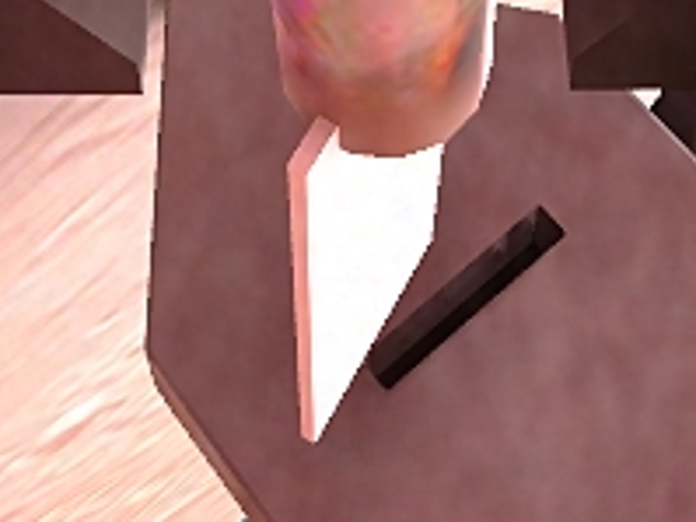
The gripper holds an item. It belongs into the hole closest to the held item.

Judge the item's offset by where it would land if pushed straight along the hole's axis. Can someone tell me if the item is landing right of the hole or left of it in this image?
It's landing left of it.
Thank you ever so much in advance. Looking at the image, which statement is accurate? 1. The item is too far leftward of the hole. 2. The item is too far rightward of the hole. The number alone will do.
1
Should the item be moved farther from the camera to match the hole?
Yes
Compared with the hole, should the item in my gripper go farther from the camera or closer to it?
It should go farther from the camera.
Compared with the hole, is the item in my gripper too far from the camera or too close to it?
It's too close to the camera.
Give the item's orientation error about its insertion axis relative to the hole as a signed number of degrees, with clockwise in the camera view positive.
-19.4°
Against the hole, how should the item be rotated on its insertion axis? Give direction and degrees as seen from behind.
Clockwise 19.4°
